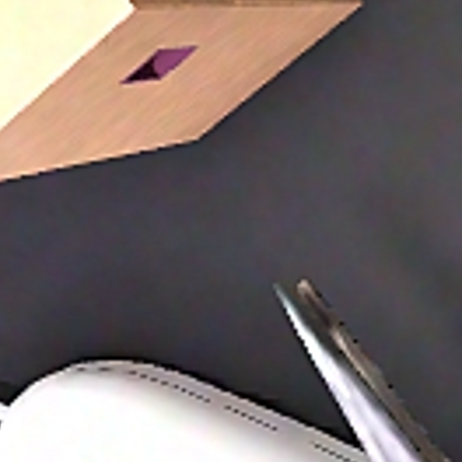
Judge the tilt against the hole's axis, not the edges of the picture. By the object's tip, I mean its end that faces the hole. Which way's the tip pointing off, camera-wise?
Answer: Away from the camera.

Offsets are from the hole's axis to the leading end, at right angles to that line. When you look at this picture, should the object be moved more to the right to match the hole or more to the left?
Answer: right

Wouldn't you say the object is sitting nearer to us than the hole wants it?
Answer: Yes

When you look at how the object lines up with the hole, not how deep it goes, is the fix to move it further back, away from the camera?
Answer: Yes

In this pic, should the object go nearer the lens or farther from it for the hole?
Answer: Farther
